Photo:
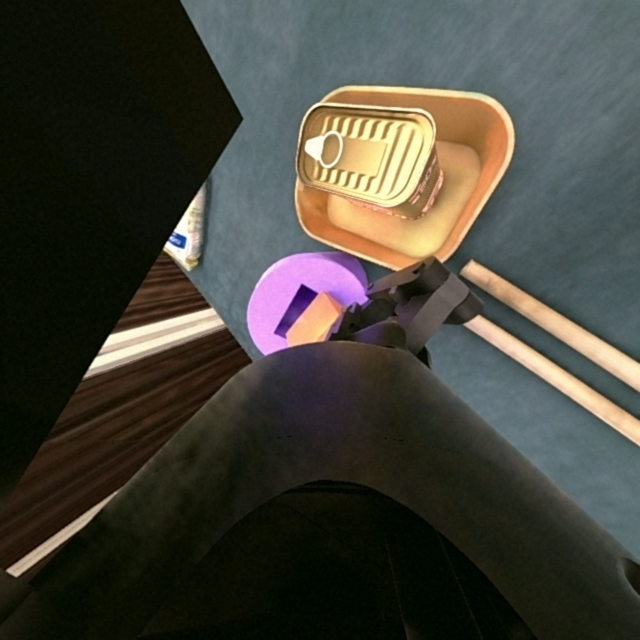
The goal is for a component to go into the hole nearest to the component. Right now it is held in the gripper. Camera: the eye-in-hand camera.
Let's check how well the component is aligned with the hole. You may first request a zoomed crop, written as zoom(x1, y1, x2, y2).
zoom(230, 250, 400, 420)
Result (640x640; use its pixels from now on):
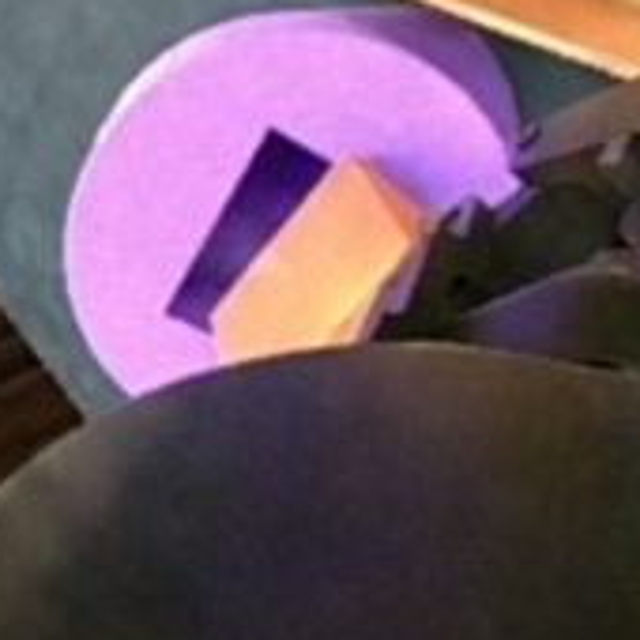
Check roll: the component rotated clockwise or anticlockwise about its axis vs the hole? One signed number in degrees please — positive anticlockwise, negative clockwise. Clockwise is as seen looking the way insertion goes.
-10
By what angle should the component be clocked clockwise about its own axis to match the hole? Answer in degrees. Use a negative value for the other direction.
-10
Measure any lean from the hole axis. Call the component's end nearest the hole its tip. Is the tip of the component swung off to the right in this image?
No.
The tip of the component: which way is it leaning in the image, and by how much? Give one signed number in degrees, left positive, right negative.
5°
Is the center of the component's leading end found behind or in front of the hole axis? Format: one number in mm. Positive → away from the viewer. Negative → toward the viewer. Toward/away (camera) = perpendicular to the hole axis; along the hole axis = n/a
+5.0
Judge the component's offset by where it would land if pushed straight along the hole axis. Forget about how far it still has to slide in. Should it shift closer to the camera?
Yes
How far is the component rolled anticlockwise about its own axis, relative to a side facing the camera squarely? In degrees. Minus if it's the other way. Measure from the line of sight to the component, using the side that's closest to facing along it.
+22
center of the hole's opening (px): (305, 268)
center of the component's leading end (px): (351, 285)
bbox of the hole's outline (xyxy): [160, 125, 448, 389]
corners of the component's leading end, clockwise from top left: (347, 148), (484, 259), (353, 401), (208, 315)
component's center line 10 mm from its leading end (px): (362, 304)
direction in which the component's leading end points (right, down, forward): [-0.25, -0.43, 0.87]
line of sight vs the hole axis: 26°
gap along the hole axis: 7.1 mm
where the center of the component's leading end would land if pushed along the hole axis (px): (346, 273)
